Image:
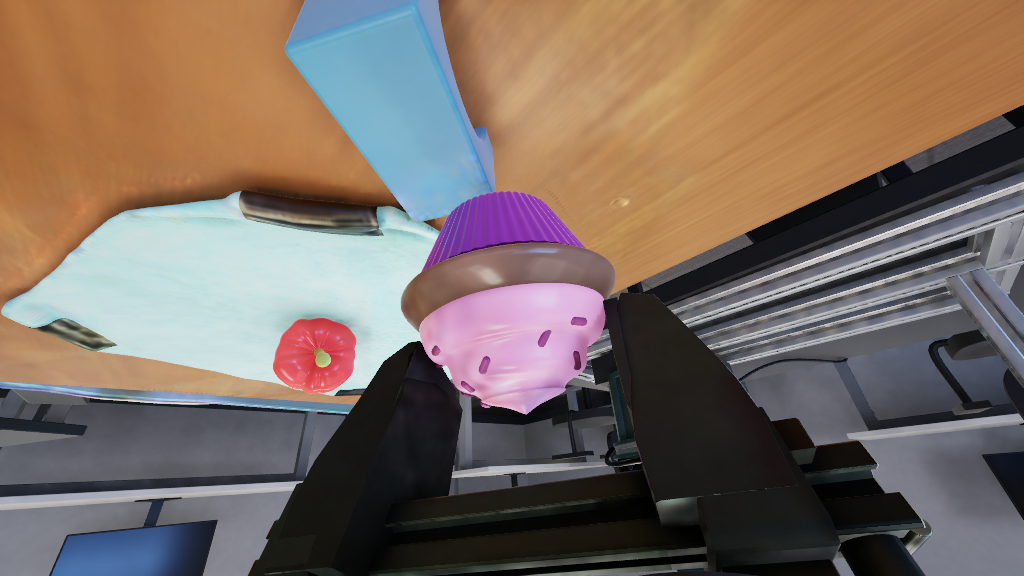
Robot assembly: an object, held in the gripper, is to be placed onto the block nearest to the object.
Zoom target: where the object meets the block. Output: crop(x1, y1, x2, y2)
crop(150, 0, 710, 560)
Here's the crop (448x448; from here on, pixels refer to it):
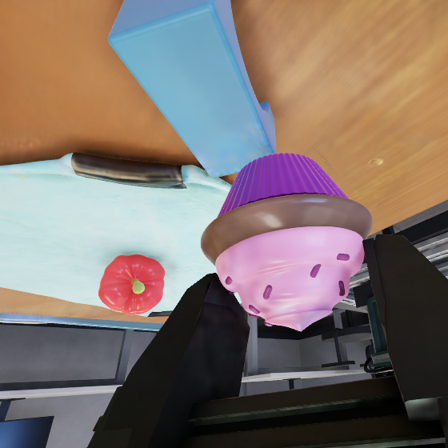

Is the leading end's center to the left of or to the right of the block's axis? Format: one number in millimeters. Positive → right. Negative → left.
23.0

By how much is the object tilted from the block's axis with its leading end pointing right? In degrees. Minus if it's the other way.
-4

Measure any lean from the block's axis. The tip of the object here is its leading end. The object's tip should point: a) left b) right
b

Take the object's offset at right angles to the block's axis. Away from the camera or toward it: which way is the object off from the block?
away

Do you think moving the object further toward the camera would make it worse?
No

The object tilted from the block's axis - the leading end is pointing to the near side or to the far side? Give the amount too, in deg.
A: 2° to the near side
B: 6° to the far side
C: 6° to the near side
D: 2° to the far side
C

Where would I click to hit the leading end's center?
(278, 177)

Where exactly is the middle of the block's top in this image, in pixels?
(211, 117)

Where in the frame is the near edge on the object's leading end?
(284, 149)

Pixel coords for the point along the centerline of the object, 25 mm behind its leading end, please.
(288, 243)

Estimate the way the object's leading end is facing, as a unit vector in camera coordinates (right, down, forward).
[-0.14, -0.91, 0.38]

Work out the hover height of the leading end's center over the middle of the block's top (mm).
17.0

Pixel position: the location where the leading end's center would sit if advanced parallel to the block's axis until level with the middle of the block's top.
(276, 143)
